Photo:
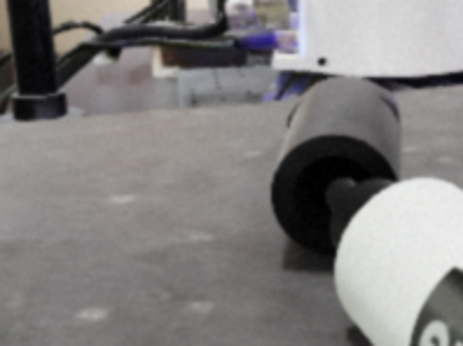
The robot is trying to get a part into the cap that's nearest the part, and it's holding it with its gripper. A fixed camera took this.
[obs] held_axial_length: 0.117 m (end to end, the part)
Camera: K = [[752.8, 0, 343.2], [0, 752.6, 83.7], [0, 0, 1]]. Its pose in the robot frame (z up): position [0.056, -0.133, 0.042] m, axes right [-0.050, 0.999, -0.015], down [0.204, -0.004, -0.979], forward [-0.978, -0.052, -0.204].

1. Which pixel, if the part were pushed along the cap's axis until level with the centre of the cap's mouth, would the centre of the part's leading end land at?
(336, 181)

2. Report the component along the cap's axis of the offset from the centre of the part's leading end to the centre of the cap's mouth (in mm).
3 mm

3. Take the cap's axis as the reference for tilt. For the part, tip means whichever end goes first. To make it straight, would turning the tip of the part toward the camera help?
Yes

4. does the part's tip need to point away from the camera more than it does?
no

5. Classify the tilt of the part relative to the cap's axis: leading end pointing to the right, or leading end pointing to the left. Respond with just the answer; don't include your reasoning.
left

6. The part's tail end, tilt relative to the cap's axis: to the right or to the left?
right

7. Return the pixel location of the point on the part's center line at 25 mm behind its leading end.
(433, 276)

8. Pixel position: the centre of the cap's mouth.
(335, 196)

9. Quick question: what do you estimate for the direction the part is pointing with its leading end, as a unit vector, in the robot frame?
[-0.91, -0.41, 0.01]

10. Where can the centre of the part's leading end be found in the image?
(335, 188)

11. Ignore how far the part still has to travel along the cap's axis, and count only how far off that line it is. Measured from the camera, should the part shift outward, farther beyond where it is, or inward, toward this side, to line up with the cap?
Outward

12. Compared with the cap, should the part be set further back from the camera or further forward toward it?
Further back

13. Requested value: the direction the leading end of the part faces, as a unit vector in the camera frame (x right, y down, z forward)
[-0.37, -0.19, 0.91]

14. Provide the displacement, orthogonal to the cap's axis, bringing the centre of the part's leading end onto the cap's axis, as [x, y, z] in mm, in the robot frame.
[0.0, -0.2, -2.0]

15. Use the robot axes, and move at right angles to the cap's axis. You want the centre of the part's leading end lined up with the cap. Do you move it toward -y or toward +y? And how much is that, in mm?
0 mm

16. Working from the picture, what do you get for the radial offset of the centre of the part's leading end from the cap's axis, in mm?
2 mm
